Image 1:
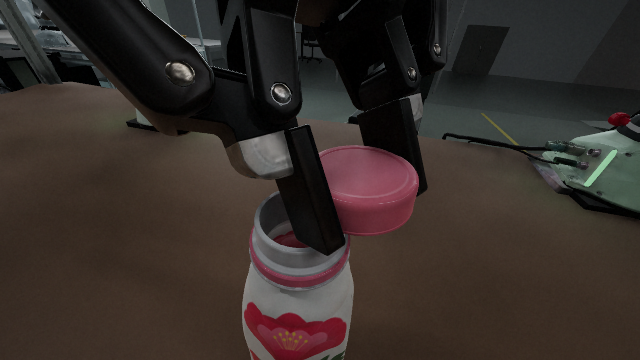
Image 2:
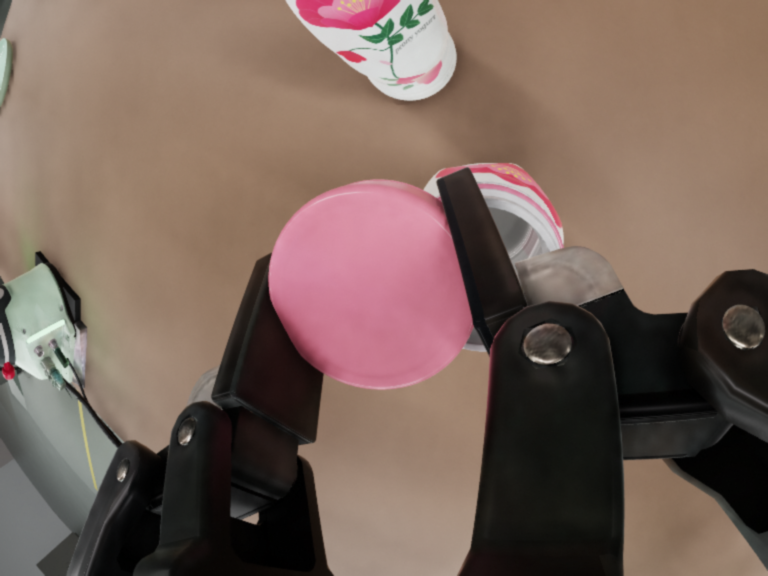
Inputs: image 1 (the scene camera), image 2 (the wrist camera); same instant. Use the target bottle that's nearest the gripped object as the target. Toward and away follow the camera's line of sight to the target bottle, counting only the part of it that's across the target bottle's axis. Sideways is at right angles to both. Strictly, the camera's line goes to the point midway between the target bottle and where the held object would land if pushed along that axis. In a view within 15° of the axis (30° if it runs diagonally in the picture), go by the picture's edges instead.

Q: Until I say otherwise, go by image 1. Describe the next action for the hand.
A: Tilt the gripped object's rear end 4° right, pivoting on its leading end. Move the gripped object 20 mm left and 7 mm towards the camera. Then guide it straight on.
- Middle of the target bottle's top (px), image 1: [301, 213]
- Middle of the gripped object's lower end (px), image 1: [356, 195]
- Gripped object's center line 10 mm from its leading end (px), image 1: [358, 173]
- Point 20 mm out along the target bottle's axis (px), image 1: [301, 169]
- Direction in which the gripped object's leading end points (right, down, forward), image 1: [0.01, 0.83, 0.56]
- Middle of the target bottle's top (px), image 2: [484, 279]
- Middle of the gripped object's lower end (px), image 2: [379, 278]
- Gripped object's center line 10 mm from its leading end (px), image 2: [368, 294]
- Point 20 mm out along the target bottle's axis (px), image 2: [483, 310]
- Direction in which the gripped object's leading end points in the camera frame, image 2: [0.20, -0.32, 0.93]
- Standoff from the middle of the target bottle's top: 6 mm
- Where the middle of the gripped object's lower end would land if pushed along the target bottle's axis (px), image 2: [387, 271]
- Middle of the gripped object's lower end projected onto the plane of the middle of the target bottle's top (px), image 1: [354, 208]
